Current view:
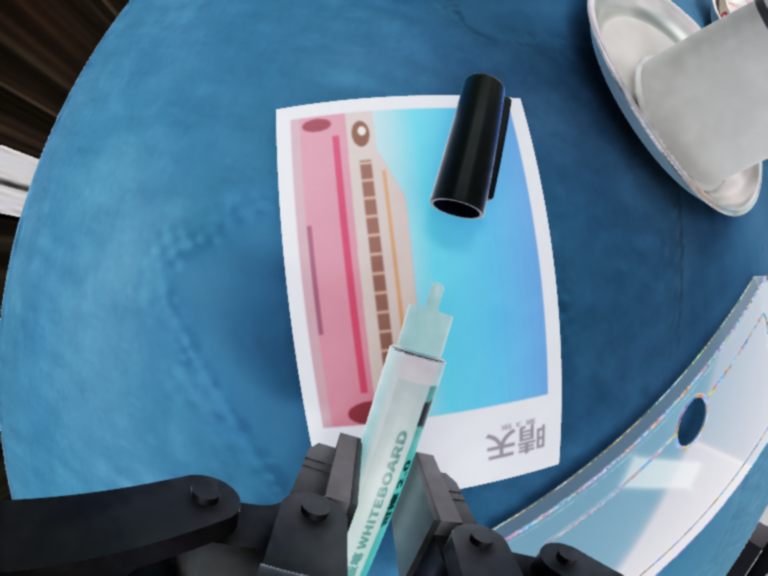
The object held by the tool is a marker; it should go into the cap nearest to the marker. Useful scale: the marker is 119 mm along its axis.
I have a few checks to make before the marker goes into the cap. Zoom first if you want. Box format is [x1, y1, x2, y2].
[280, 30, 650, 400]
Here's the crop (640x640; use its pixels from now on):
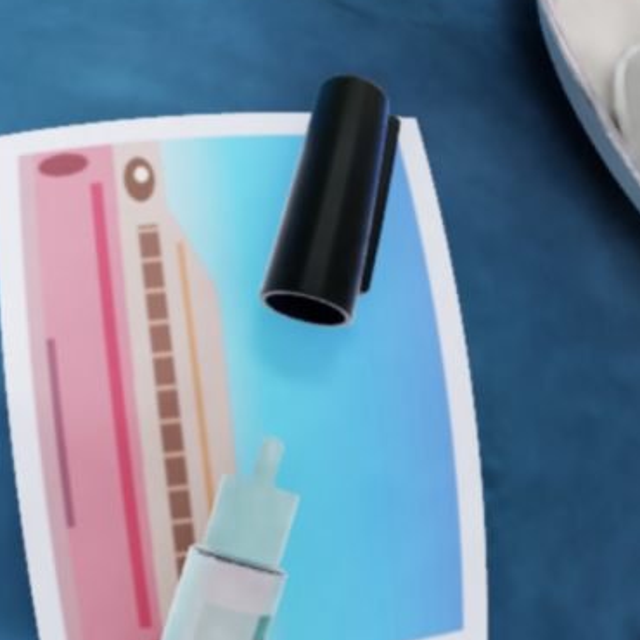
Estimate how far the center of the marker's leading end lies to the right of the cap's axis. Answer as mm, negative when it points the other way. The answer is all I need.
0.4
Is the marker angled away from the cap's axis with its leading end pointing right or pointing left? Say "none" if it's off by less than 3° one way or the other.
none
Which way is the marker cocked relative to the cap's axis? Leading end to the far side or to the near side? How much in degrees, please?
far side, 2°
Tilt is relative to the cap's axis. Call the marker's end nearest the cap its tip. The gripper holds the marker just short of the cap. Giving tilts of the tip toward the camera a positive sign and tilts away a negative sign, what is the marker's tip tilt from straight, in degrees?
-2°
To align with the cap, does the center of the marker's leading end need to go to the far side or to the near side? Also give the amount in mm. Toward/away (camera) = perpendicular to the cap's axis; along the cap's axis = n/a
far side, 2.0 mm
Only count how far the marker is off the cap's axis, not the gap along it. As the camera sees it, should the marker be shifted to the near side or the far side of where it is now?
the far side
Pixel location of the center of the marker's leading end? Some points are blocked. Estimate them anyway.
(275, 437)
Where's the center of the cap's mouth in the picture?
(305, 309)
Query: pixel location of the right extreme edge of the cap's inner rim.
(346, 320)
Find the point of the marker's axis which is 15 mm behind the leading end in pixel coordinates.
(248, 528)
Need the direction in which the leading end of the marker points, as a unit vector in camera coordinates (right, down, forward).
[0.29, -0.96, 0.06]
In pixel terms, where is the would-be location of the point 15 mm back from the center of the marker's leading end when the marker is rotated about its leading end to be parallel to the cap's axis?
(249, 528)
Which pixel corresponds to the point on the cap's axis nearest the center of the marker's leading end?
(272, 437)
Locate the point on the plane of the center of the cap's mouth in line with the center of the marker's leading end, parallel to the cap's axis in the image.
(308, 307)
